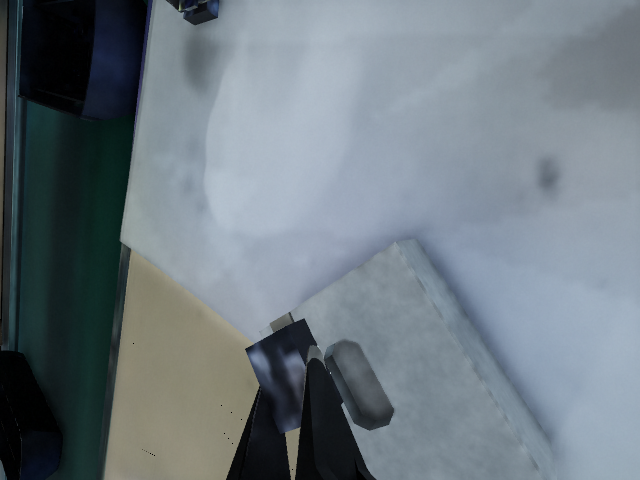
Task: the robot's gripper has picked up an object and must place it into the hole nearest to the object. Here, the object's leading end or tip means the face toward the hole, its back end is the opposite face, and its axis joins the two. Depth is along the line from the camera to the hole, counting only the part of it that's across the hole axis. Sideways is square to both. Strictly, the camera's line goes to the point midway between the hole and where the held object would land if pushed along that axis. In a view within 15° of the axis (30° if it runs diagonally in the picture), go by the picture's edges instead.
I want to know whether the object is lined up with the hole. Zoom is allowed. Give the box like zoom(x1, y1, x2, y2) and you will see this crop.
zoom(130, 130, 480, 480)
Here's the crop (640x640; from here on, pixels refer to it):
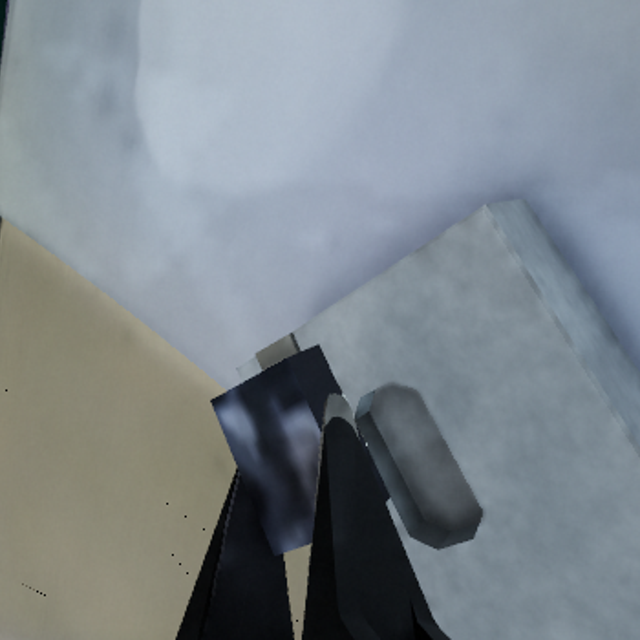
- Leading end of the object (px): x=323, y=428
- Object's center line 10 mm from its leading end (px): x=289, y=451
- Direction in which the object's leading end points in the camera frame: [0.51, -0.02, 0.86]
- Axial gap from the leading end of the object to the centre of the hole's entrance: 30.8 mm
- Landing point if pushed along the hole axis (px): x=404, y=375
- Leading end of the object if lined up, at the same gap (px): x=334, y=541
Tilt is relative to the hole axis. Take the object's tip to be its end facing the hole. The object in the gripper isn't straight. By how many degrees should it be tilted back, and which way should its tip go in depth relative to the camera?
3°, tip toward the camera
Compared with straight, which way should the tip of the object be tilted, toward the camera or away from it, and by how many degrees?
Toward the camera, 3°
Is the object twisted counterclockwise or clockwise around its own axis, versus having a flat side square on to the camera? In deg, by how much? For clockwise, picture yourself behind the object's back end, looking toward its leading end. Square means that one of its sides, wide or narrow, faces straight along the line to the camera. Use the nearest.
Clockwise, 7°
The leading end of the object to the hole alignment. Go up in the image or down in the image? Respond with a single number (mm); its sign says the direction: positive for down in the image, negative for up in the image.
15.5
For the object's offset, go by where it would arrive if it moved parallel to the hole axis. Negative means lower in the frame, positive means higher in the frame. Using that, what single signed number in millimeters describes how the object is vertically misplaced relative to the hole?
+15.5 mm
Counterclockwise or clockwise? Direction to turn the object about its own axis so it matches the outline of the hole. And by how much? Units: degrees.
Counterclockwise, 2°
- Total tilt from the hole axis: 3°
